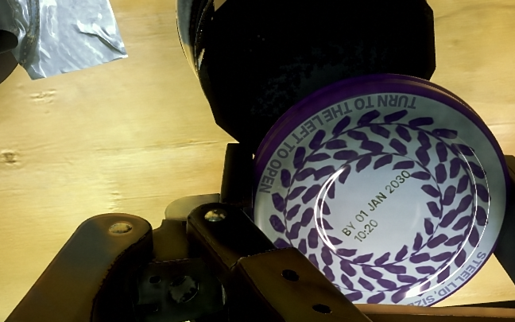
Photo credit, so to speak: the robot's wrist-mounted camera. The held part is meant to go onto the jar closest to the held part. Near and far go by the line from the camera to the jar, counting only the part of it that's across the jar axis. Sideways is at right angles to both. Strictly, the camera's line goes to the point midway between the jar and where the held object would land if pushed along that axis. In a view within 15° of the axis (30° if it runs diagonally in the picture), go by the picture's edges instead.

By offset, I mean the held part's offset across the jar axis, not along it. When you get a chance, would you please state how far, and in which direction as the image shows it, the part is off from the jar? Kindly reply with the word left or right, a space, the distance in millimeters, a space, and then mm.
right 0.7 mm
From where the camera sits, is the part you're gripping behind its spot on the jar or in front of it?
Behind
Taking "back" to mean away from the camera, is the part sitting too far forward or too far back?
too far back
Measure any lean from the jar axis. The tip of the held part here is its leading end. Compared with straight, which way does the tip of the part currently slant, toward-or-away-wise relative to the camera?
Away from the camera
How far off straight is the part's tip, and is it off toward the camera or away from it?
15°, away from the camera
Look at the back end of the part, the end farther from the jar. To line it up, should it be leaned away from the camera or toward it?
Away
